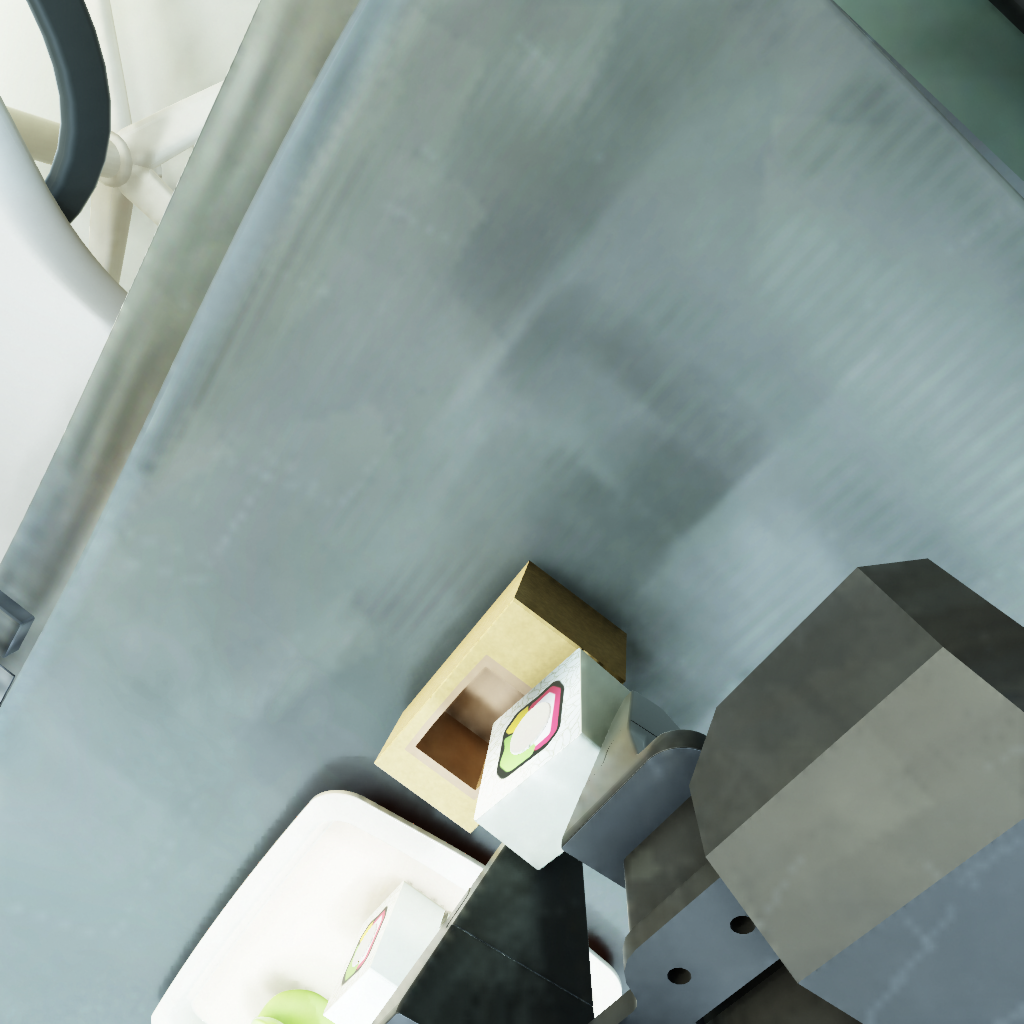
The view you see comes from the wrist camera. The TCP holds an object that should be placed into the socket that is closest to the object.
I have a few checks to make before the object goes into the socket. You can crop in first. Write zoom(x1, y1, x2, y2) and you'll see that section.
zoom(240, 330, 780, 870)
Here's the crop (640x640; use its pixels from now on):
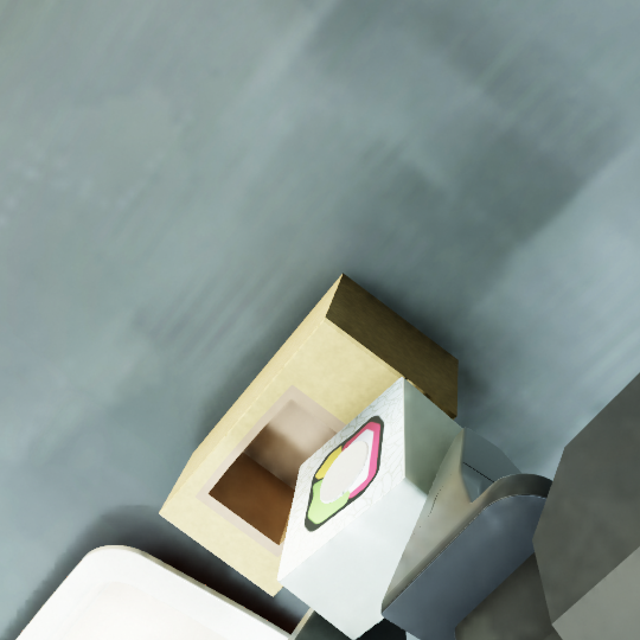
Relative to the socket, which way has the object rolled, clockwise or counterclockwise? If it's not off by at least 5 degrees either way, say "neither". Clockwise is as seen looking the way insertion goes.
clockwise
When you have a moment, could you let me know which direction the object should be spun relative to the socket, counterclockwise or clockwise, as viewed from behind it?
Counterclockwise
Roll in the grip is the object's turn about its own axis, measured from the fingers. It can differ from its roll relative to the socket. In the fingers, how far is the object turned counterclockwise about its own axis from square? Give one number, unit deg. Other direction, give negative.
-8
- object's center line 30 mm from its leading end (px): (377, 537)
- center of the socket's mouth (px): (284, 475)
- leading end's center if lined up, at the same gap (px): (281, 483)
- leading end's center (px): (381, 448)
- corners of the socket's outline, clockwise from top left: (289, 397), (368, 456), (279, 546), (206, 492)
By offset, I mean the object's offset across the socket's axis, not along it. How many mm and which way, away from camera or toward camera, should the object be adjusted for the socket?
20 mm away from the camera.
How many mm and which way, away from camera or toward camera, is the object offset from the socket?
20 mm toward the camera.
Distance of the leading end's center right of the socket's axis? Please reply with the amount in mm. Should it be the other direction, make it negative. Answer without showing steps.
22
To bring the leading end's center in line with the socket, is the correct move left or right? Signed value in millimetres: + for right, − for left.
-22
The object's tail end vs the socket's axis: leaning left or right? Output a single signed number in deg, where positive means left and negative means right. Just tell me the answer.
-5
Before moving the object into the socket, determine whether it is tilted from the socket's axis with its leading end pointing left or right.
left
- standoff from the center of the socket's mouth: 3 mm
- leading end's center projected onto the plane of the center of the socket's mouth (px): (382, 439)
